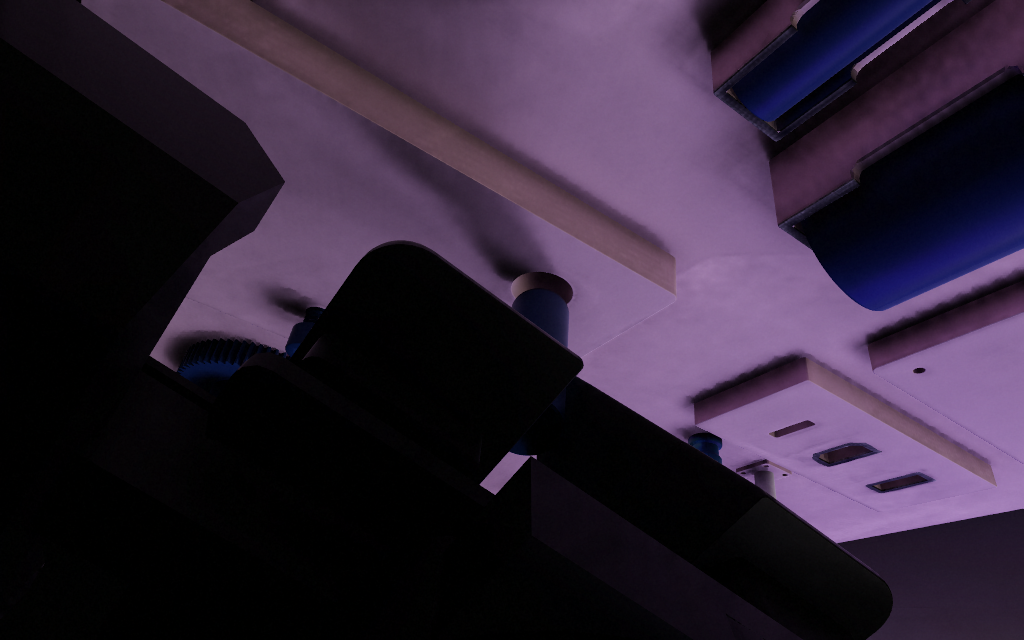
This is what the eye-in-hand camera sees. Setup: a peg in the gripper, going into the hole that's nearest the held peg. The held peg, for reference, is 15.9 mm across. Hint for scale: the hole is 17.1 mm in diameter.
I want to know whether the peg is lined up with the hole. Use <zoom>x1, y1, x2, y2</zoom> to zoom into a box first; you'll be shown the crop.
<zoom>480, 250, 600, 370</zoom>
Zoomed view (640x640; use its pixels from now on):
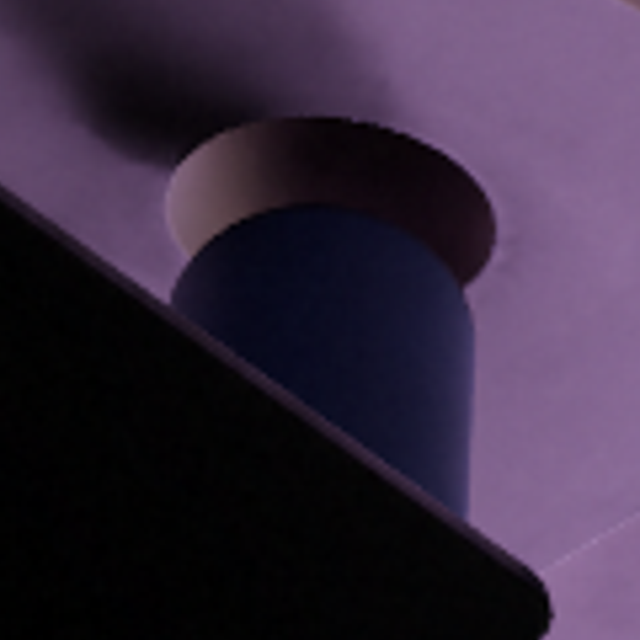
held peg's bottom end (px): (319, 339)
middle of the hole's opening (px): (330, 223)
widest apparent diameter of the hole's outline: 328 px
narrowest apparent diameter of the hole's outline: 197 px
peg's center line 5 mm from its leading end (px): (313, 386)
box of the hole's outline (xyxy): [168, 118, 493, 319]
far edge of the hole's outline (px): (318, 318)
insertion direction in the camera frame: [0.13, -0.82, 0.56]
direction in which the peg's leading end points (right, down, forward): [0.10, -0.48, 0.87]
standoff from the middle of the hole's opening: 8.8 mm
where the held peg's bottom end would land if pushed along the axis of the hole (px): (336, 202)
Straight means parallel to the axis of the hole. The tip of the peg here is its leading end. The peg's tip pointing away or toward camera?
away
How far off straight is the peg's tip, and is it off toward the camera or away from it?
26°, away from the camera
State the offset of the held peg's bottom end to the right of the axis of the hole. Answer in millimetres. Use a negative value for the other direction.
0.2
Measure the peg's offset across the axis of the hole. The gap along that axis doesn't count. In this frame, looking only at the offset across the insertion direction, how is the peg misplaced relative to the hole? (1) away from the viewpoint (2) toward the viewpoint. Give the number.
2
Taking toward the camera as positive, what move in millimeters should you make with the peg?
-1.9 mm
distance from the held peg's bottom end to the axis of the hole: 1.9 mm
